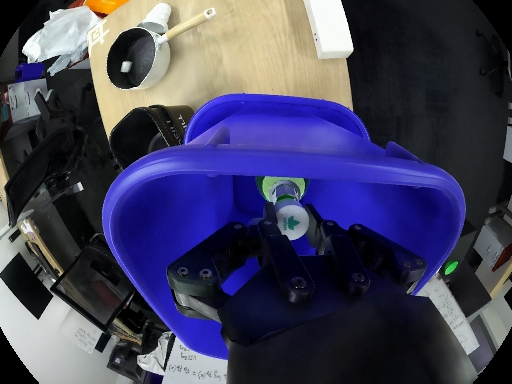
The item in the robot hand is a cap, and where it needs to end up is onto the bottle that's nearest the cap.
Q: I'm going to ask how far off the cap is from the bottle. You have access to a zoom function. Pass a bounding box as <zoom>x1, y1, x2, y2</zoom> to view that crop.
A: <zoom>240, 160, 340, 260</zoom>
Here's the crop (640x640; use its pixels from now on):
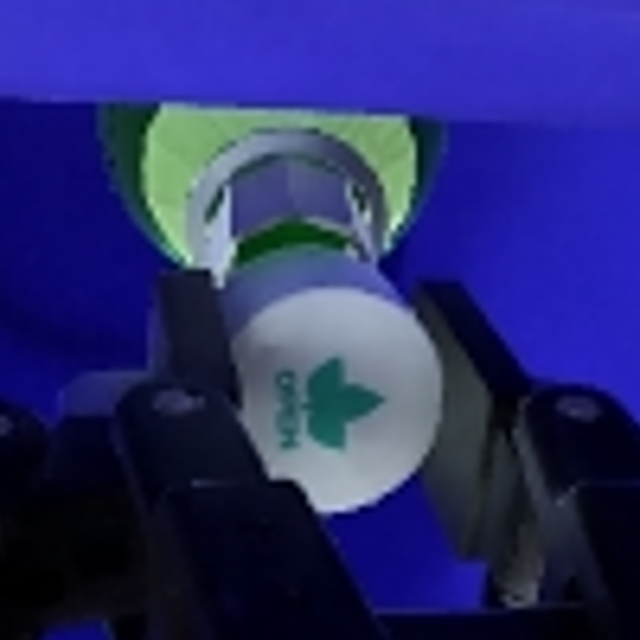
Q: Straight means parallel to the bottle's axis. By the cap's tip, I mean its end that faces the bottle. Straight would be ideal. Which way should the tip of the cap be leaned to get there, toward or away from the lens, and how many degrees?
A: Toward the lens, 15°
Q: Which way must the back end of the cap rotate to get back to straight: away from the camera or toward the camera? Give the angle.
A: Away from the camera, 15°
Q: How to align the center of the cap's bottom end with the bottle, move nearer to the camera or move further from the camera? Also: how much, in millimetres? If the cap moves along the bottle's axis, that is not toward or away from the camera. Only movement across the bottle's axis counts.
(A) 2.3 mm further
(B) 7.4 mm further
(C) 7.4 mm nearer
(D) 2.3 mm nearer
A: D
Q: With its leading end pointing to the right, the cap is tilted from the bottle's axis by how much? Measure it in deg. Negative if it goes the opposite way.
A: -7
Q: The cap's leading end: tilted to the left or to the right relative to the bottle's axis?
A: left
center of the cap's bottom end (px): (302, 351)
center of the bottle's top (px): (294, 286)
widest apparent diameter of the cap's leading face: 217 px
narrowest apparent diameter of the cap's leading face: 204 px
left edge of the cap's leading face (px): (193, 368)
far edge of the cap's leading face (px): (316, 451)
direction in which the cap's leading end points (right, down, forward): [0.00, -0.20, 0.98]
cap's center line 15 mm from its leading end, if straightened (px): (309, 417)
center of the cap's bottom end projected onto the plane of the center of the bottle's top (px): (296, 299)
